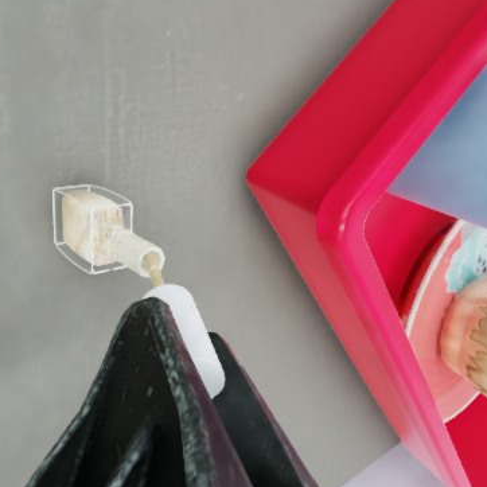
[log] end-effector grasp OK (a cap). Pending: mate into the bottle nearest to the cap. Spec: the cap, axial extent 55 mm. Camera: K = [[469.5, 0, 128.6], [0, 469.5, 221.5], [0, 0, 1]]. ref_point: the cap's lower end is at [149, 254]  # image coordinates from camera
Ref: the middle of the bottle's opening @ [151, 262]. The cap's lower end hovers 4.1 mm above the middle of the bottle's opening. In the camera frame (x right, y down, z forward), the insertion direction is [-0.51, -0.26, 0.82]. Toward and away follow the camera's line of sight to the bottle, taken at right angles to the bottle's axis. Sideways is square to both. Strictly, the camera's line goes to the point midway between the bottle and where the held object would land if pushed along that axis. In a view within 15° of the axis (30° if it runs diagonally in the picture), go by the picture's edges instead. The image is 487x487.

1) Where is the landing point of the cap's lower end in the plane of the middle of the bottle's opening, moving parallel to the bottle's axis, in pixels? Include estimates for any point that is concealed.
[142, 251]
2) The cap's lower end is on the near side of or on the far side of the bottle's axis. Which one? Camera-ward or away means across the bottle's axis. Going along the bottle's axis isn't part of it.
near side
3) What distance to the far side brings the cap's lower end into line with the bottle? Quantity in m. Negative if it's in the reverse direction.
0.006
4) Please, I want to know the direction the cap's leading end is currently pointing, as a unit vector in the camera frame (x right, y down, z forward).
[-0.13, -0.46, 0.88]
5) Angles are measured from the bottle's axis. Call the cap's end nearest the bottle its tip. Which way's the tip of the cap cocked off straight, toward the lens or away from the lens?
Away
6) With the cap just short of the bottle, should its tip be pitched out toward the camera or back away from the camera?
Out toward the camera
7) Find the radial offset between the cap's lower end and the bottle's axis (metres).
0.006 m
